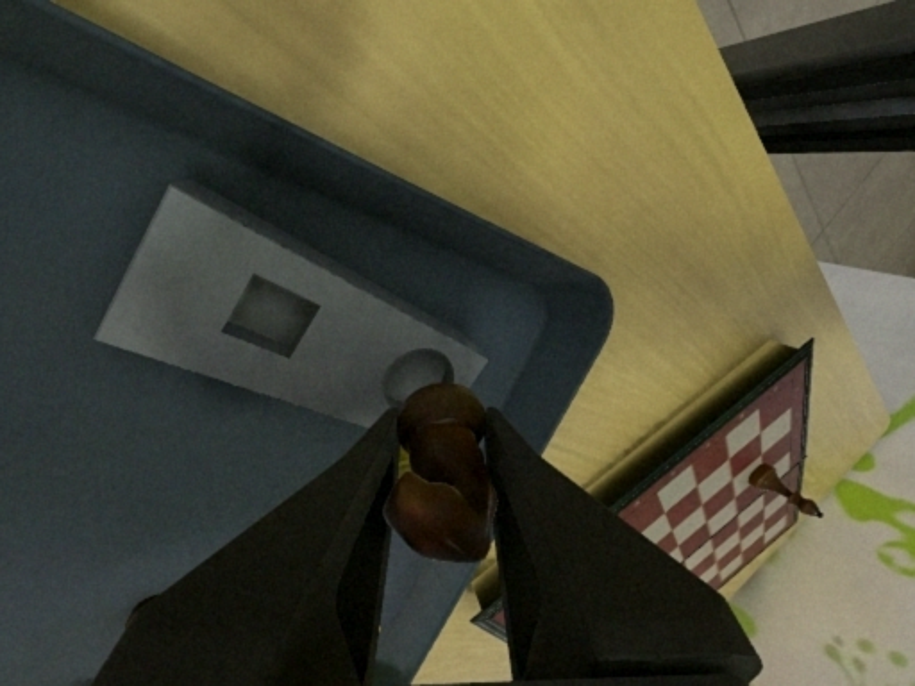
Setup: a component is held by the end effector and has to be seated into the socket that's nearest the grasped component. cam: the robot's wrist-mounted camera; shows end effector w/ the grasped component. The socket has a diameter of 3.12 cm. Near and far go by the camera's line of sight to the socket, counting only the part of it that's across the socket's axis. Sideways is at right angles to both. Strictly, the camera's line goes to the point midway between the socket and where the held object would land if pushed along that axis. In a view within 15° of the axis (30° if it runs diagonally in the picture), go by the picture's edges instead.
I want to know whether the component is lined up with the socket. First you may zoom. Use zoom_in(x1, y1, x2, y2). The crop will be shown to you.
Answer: zoom_in(350, 260, 710, 620)
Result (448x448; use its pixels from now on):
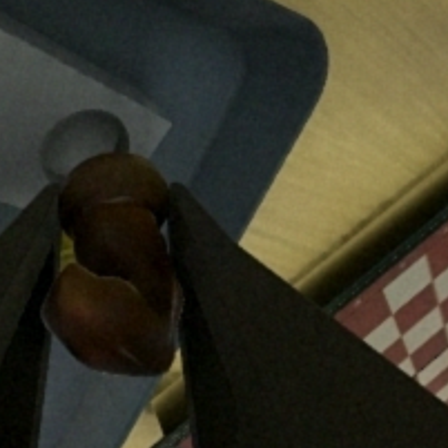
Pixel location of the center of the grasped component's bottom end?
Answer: (112, 193)
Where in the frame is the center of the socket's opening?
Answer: (86, 151)
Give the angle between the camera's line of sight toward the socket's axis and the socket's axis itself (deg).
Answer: 35°
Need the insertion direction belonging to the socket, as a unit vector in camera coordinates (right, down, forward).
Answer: [-0.37, -0.41, 0.83]
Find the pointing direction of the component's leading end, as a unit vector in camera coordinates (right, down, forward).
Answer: [-0.16, -0.50, 0.85]
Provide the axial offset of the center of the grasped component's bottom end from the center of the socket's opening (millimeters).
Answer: 33.9 mm
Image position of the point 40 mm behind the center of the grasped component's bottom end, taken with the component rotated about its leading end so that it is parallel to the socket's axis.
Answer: (182, 315)
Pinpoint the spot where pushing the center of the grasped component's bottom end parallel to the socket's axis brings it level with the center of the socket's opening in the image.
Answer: (77, 133)
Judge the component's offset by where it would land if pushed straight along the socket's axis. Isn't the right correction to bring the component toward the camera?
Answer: No
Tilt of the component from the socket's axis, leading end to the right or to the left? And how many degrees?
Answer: right, 13°
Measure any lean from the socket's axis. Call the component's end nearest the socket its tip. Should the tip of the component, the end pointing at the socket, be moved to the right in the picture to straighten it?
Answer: No
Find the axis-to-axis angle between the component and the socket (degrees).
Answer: 13°
